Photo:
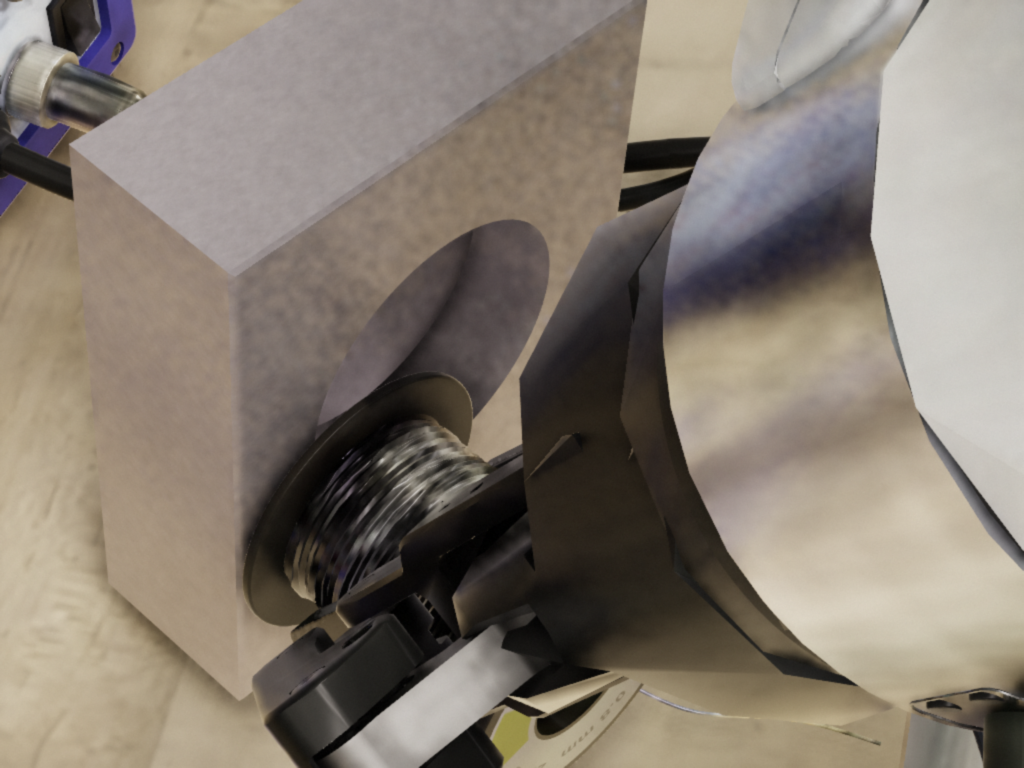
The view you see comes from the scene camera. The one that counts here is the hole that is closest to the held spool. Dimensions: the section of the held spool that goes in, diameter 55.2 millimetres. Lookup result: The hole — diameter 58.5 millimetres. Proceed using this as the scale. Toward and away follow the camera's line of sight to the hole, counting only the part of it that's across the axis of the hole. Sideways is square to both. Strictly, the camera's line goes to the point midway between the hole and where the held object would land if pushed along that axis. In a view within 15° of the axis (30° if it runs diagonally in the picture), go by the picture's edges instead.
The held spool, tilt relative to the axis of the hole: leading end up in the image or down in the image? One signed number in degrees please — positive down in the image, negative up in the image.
0

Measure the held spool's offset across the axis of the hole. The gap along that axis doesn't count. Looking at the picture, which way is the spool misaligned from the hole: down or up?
Down
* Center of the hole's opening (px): (435, 359)
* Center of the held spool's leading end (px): (356, 497)
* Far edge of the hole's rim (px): (485, 405)
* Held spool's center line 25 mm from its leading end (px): (455, 580)
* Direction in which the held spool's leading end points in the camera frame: [-0.71, -0.56, 0.41]
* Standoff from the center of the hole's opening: 1.3 mm
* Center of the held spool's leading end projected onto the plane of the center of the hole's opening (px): (351, 493)
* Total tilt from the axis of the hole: 0°
